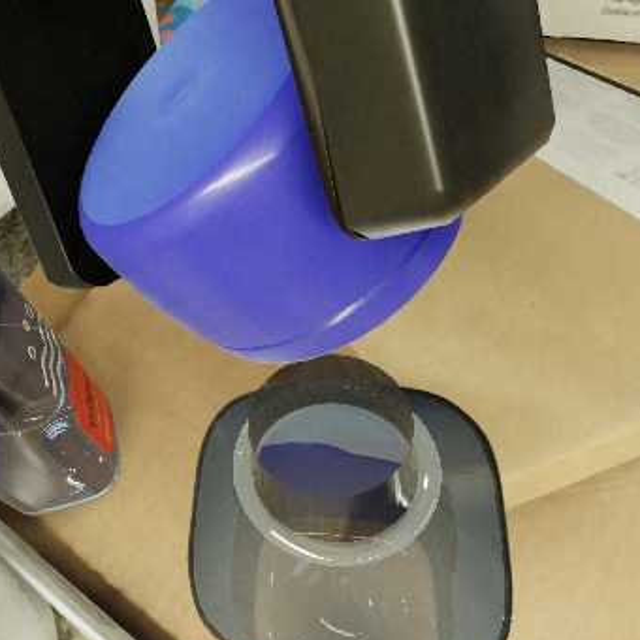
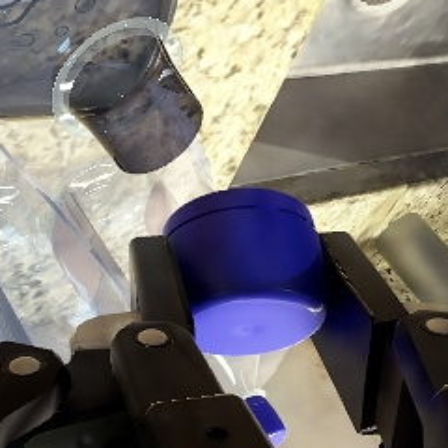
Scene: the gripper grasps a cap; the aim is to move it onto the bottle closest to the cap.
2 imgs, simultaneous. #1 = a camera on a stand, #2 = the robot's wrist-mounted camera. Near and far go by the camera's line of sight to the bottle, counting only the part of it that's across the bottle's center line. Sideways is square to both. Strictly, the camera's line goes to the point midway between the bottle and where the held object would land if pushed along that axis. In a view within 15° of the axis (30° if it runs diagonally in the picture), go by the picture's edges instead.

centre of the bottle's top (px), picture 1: (326, 421)
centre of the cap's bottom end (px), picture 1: (317, 242)
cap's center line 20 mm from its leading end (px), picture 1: (195, 111)
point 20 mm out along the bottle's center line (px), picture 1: (321, 350)
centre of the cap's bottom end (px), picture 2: (236, 226)
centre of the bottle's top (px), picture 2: (159, 135)
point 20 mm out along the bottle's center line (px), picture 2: (207, 199)
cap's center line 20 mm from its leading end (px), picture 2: (246, 320)
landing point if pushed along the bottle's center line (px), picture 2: (154, 119)
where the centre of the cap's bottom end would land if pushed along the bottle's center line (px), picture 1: (327, 385)
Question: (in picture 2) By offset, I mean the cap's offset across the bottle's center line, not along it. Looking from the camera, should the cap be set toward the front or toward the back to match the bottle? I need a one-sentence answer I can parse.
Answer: It should be set toward the back.
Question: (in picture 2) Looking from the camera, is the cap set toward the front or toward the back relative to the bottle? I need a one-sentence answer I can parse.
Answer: It is set toward the front.
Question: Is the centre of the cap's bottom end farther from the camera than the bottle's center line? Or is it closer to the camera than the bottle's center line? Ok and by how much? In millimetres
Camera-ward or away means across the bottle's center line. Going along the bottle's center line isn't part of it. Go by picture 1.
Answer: farther, 6 mm
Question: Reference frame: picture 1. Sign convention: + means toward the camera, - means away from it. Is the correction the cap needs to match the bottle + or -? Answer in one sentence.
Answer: The correction is +.
